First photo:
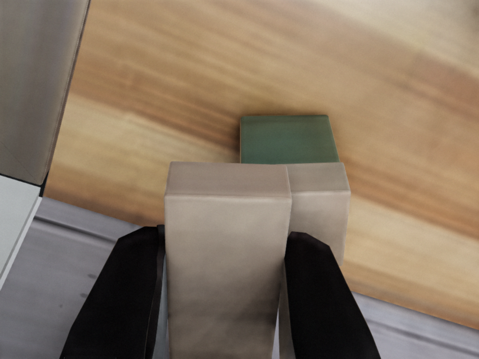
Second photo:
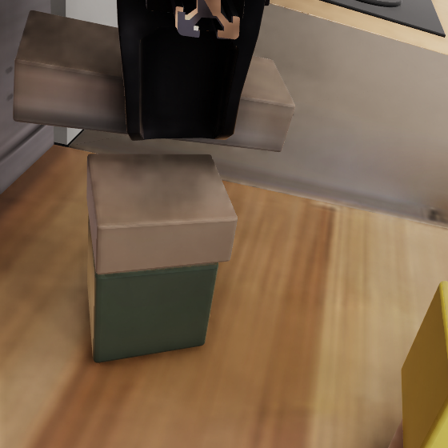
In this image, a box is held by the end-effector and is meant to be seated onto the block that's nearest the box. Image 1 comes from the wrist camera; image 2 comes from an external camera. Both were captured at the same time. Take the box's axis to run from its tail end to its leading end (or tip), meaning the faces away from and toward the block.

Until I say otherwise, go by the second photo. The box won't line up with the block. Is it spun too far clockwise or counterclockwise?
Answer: It's spun 5° too far clockwise.
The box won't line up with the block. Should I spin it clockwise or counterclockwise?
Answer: Spin it 5° counterclockwise.
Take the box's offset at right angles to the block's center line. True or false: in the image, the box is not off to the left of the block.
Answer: False
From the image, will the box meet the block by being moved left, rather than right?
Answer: No
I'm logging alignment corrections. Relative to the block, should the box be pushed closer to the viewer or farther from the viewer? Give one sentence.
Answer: It should be pushed closer to the viewer.
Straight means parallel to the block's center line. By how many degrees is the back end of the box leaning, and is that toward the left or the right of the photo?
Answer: 4°, toward the right.
